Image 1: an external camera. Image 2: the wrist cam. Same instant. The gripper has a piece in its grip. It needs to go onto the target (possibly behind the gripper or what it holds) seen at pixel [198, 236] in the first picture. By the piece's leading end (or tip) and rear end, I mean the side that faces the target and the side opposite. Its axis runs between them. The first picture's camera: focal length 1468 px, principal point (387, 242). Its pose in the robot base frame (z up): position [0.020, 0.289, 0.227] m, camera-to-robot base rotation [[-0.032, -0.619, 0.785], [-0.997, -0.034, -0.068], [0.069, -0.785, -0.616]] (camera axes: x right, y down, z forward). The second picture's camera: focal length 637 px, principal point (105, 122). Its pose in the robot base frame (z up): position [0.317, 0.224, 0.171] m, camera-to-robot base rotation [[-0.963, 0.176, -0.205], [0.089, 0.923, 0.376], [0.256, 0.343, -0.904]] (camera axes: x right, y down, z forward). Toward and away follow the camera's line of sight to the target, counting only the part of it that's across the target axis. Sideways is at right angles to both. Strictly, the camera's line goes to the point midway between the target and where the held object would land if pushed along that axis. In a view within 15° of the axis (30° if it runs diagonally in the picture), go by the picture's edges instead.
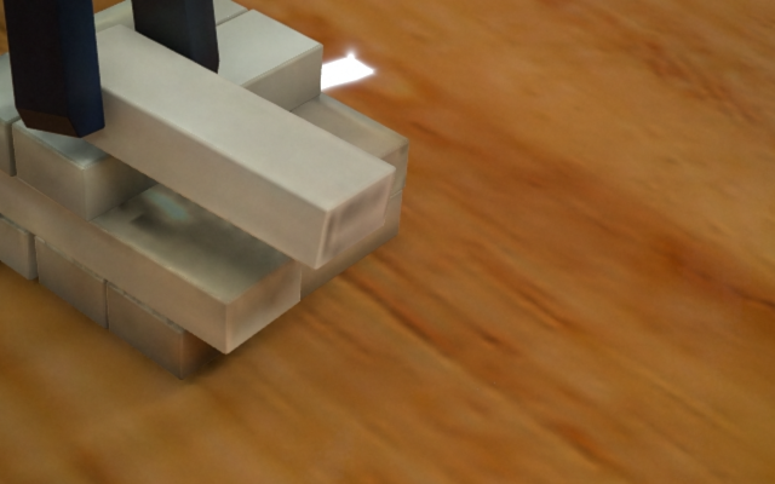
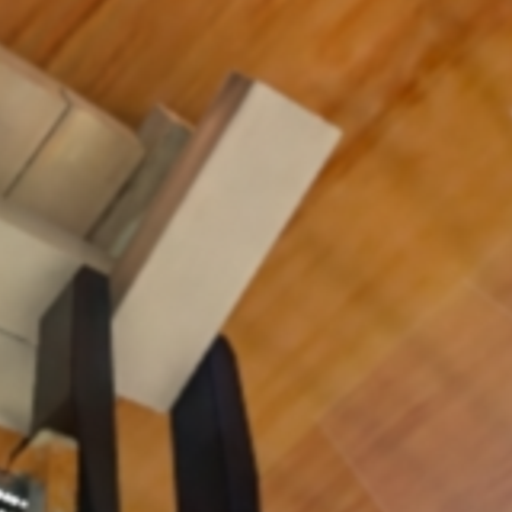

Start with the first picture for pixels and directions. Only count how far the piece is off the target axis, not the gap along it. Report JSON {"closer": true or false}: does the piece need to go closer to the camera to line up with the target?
{"closer": true}
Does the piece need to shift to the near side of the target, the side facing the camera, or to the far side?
near
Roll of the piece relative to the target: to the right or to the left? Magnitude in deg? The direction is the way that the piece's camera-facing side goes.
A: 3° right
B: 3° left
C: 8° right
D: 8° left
A
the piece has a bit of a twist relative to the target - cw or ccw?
ccw
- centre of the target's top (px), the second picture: (167, 203)
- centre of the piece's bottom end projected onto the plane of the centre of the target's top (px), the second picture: (163, 197)
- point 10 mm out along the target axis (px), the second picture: (180, 221)
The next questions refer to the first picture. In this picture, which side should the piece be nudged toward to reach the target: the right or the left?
It should be nudged toward the left.
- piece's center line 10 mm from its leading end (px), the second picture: (201, 247)
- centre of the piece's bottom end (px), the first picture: (207, 169)
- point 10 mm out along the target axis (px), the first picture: (197, 199)
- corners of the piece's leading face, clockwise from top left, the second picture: (230, 67), (311, 116), (150, 375), (67, 340)
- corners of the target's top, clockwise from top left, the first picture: (91, 223), (172, 174), (305, 250), (226, 305)
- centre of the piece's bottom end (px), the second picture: (188, 229)
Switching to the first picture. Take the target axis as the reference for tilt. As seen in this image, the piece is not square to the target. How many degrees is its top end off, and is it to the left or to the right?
7 degrees, to the right
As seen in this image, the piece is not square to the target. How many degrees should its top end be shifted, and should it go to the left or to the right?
7 degrees, to the left
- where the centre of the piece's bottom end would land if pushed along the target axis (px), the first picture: (207, 234)
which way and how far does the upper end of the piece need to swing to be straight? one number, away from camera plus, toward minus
-3°
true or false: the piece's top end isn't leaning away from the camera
false
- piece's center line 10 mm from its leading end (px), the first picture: (213, 128)
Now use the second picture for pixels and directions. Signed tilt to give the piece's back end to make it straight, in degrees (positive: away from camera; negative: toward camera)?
+8°
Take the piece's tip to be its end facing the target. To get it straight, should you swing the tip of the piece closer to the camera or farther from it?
closer
